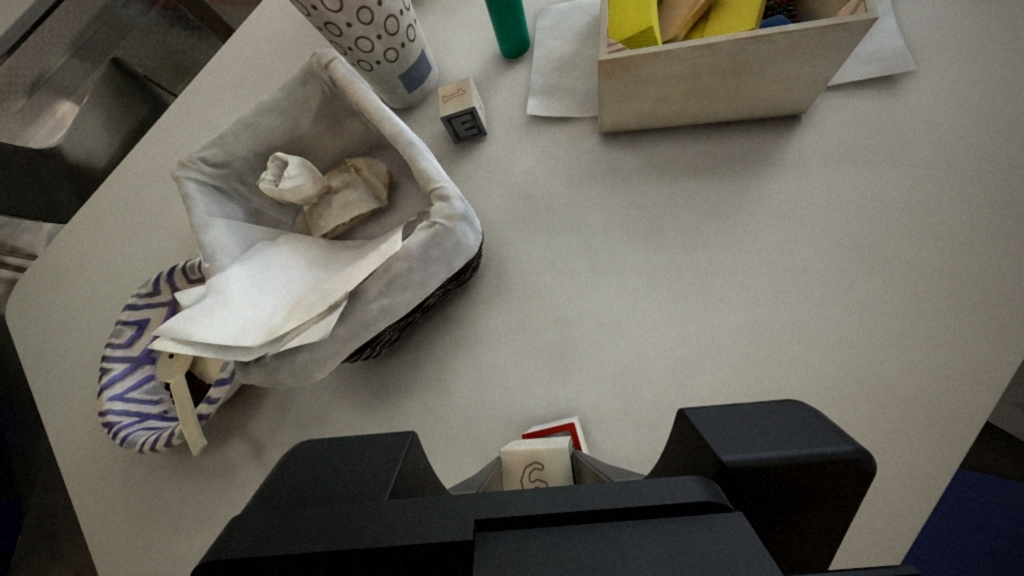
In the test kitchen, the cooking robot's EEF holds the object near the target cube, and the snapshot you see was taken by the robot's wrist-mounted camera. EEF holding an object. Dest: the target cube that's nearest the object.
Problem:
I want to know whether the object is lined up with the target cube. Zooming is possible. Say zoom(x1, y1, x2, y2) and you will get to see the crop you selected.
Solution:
zoom(480, 390, 620, 530)
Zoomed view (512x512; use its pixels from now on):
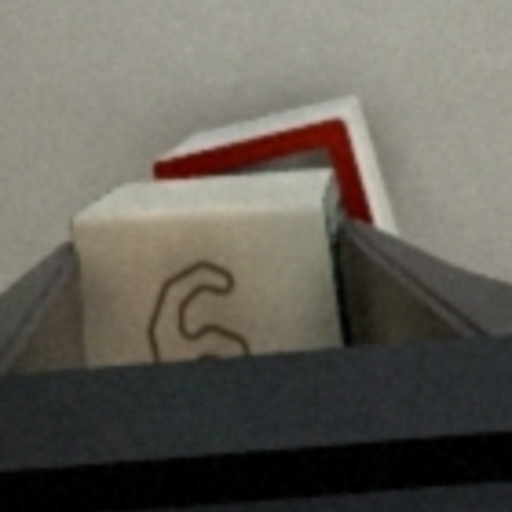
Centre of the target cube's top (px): (274, 249)
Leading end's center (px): (241, 293)
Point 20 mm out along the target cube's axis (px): (254, 283)
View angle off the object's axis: 14°
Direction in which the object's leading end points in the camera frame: [0.21, 0.29, 0.93]
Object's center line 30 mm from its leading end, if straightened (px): (201, 360)
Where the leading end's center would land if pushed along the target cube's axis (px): (250, 278)
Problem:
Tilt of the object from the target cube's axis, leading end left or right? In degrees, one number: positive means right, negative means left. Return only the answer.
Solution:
-2
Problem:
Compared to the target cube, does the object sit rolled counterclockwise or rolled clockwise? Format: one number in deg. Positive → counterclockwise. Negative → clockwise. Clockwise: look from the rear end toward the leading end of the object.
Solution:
-8
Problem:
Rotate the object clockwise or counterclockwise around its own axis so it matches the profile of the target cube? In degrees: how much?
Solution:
Counterclockwise, 8°
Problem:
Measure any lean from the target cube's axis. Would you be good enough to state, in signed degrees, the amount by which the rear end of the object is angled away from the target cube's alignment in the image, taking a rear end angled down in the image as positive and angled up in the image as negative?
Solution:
-2°
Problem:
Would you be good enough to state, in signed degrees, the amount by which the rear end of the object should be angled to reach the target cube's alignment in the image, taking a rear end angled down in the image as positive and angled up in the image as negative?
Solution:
+2°
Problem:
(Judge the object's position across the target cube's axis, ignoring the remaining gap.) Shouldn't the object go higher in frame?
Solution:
Yes
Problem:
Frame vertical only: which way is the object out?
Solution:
Toward the bottom
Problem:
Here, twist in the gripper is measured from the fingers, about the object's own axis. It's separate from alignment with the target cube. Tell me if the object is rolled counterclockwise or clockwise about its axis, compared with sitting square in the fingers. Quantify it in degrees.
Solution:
Counterclockwise, 1°
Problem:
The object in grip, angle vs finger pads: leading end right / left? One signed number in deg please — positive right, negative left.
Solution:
+10
